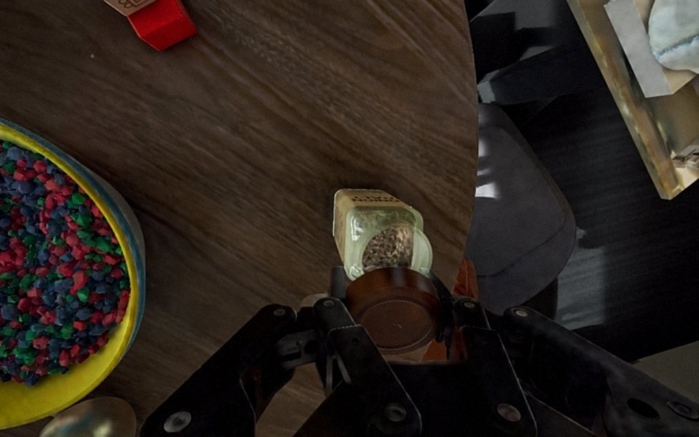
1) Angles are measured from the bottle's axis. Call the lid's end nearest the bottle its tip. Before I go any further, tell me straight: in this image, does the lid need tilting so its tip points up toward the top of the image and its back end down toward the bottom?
No
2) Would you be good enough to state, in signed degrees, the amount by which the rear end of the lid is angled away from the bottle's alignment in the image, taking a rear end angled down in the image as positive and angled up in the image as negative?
+18°
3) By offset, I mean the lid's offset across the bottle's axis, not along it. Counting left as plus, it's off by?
6.6 mm
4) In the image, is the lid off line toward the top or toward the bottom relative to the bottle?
Toward the bottom
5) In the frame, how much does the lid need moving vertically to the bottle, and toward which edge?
15.8 mm, toward the top edge
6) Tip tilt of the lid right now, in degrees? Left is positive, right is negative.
-6°
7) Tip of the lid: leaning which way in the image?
Right
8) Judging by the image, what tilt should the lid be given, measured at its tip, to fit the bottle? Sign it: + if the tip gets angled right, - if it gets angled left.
-6°
